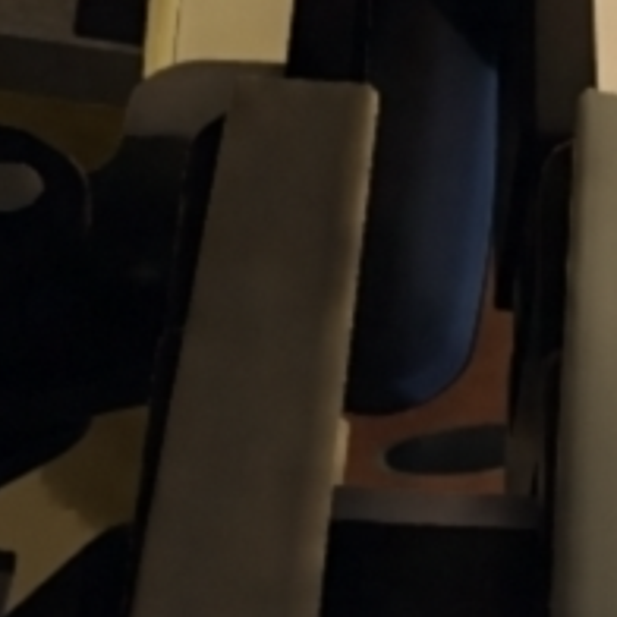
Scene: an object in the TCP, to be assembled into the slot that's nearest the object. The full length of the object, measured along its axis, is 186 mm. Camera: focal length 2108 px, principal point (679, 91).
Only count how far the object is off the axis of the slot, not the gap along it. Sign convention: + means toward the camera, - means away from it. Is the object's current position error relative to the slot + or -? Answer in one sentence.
The error is +.
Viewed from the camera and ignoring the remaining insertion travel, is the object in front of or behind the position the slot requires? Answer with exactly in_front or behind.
in_front
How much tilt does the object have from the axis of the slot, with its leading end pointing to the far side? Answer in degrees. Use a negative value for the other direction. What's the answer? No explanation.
-5
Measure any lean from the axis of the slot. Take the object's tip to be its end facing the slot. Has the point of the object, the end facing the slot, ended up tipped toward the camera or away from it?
Toward the camera
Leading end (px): (384, 409)
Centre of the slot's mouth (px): (472, 449)
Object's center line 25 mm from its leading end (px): (402, 276)
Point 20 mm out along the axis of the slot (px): (494, 368)
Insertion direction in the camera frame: [-0.21, 0.62, 0.76]
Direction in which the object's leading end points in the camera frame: [-0.17, 0.69, 0.70]
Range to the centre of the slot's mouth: 27.4 cm
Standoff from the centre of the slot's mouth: 17.4 mm
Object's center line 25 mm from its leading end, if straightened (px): (407, 294)
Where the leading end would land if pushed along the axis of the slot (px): (370, 479)
